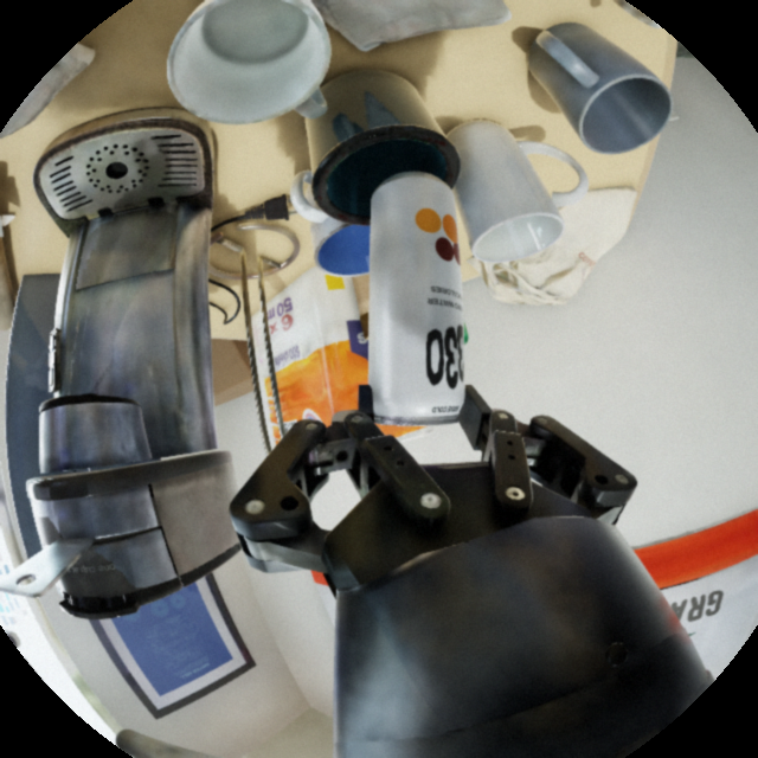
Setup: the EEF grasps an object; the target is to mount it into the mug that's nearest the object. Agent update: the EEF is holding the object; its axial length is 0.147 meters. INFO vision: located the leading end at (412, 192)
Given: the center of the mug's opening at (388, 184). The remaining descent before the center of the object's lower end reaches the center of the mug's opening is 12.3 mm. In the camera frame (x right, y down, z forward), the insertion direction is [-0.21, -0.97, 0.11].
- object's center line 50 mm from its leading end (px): (416, 257)
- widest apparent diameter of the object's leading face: 69 px
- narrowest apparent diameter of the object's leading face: 40 px
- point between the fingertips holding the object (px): (414, 399)
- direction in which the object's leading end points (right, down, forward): [-0.01, -1.00, 0.06]
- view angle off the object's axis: 52.6°
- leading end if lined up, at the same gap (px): (392, 197)
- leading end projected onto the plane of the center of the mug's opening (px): (407, 179)
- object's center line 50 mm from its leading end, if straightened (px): (433, 254)

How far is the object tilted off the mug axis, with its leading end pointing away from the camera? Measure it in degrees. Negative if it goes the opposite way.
0.0

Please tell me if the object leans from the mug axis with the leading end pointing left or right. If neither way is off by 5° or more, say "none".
right

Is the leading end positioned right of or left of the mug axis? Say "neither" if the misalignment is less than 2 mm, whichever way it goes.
right
